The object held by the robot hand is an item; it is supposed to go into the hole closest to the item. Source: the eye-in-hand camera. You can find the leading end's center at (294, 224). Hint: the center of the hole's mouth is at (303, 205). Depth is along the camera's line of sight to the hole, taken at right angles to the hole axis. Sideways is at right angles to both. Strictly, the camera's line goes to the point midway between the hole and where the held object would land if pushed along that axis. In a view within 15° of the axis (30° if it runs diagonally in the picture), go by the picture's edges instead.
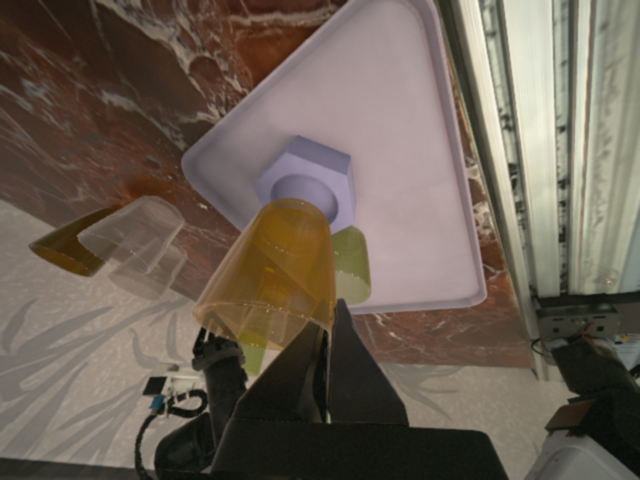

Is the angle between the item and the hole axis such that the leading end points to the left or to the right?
left
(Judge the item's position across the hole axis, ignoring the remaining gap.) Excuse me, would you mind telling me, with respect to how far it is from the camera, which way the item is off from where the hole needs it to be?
Too near the camera
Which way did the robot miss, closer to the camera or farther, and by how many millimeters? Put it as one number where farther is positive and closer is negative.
-3 mm
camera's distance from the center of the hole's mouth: 20.8 cm
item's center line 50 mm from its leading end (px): (282, 272)
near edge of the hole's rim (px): (315, 177)
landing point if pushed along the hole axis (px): (303, 203)
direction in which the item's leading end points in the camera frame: [0.10, -0.75, 0.65]
